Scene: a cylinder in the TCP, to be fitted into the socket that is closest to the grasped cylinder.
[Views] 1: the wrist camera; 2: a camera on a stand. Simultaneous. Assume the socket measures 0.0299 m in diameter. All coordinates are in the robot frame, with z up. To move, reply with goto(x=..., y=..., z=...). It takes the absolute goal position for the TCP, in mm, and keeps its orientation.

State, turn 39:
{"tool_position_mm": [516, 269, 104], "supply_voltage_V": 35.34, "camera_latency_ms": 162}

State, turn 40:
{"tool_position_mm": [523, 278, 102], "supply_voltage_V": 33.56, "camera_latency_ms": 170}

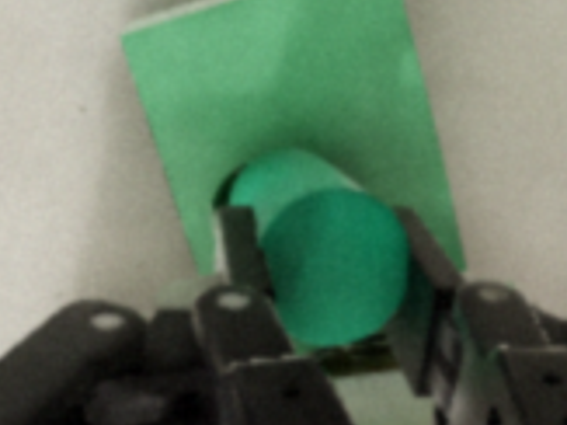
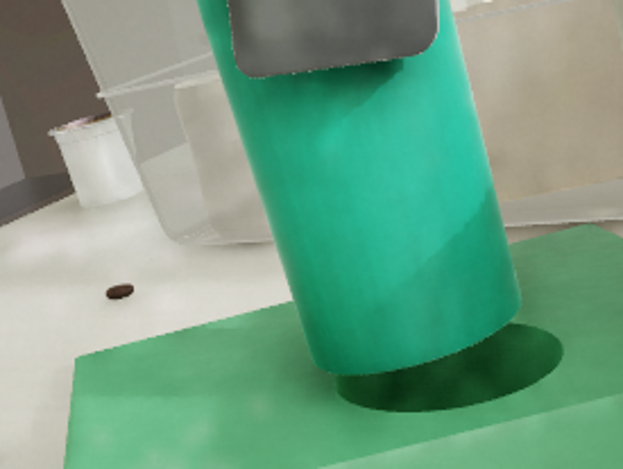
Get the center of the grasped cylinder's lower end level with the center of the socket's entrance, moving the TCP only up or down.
goto(x=523, y=278, z=98)

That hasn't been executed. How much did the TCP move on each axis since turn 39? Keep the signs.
[7, 9, -2]
